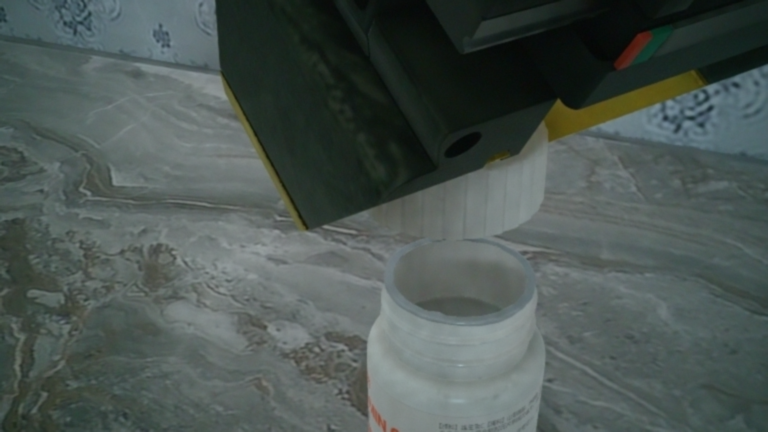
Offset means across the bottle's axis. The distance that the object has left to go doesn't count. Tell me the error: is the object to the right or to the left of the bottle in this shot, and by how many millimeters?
To the left, 3 millimeters
